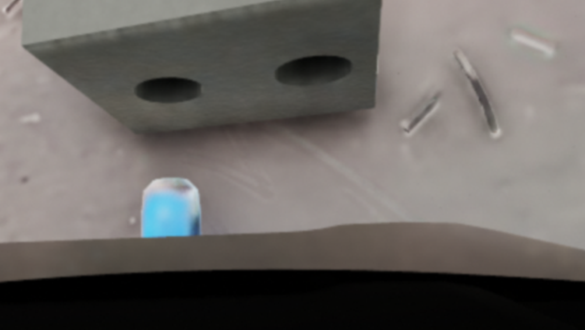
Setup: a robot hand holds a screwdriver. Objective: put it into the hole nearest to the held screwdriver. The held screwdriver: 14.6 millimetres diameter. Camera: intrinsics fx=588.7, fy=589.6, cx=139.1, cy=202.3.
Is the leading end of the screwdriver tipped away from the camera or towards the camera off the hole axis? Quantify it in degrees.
1° towards

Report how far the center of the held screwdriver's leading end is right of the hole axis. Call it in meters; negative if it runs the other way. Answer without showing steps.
+0.0003

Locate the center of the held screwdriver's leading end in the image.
(170, 179)

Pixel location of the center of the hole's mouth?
(168, 90)

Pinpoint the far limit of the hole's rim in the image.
(168, 103)

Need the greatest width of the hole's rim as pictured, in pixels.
71

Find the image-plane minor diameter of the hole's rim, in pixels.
26

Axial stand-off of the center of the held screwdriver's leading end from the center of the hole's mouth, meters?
0.0239 m

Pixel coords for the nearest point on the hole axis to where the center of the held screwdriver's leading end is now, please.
(169, 181)

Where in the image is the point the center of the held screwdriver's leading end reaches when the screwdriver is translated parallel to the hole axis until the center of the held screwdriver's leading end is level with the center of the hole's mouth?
(169, 87)

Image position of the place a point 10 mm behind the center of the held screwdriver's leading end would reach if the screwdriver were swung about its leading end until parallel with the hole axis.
(171, 219)

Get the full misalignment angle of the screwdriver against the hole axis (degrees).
1
